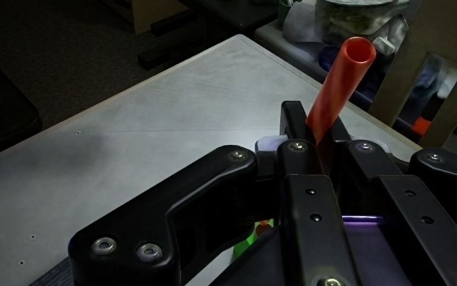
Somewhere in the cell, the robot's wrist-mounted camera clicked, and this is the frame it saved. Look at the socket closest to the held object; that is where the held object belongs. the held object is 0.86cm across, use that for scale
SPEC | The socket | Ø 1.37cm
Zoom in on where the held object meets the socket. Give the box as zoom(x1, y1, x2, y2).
zoom(200, 160, 300, 260)
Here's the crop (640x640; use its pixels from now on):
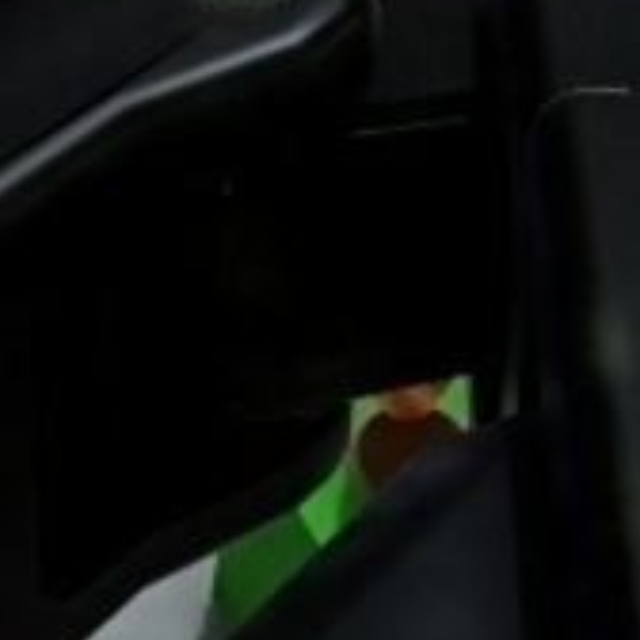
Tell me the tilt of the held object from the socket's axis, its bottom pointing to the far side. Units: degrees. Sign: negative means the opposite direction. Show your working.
If it were straight, the held object would be seen about 33° from end-on
It's seen about 12° from end-on
Its upper end leans 33 - 12 = 21° to the near side, so its bottom points to the far side
=> 21
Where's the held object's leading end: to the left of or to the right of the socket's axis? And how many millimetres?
left, 3.0 mm
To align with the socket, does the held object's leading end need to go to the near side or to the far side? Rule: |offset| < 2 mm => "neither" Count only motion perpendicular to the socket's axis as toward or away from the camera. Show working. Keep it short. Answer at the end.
Bottom at (406, 382), socket at (415, 454)
Gap along the axis ≈ 6.2 mm
Pushed straight in, it lands at (399, 411)
Its miss has a component of 37.5 px to the far side
Scale that way ≈ 7.31 px/mm
Offset = 37.5 / 7.31 = 5.1 mm
=> near side
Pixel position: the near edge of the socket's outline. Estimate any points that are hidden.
(402, 504)
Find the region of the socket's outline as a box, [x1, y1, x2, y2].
[356, 403, 473, 507]
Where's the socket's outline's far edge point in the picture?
(427, 406)
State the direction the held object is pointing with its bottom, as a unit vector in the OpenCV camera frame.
[-0.03, 0.35, 0.94]
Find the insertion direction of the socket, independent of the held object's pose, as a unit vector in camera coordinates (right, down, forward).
[-0.07, 0.67, 0.73]
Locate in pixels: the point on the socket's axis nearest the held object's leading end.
(422, 426)
